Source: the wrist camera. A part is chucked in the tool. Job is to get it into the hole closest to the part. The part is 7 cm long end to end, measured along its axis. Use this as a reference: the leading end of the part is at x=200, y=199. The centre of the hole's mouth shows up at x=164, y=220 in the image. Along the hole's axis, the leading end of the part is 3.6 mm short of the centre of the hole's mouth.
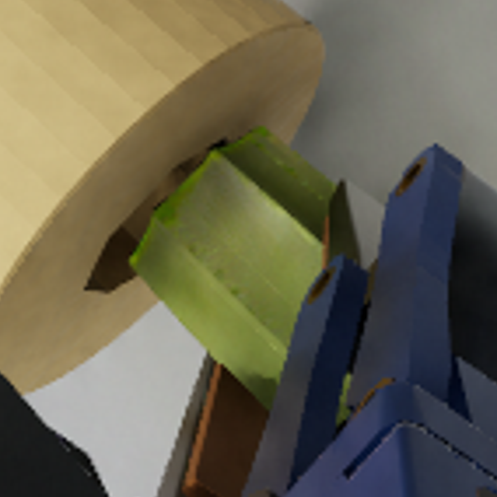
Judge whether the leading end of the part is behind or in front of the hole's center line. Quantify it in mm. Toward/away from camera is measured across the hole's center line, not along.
Can't tell exactly from this view: probably between 11.0 mm in front and 1.0 mm behind. A closer look or another angle would help.
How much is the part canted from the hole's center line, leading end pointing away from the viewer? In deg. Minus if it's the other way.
3
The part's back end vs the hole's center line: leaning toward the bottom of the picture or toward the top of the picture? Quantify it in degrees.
1° down
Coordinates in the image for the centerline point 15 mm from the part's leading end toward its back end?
x=253, y=250
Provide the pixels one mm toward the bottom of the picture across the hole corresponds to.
4.9
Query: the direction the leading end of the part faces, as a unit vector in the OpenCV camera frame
[-0.70, -0.64, 0.32]
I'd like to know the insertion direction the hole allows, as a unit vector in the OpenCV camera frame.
[-0.72, -0.63, 0.28]
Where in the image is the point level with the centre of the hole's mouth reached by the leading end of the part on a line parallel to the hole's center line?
x=187, y=188
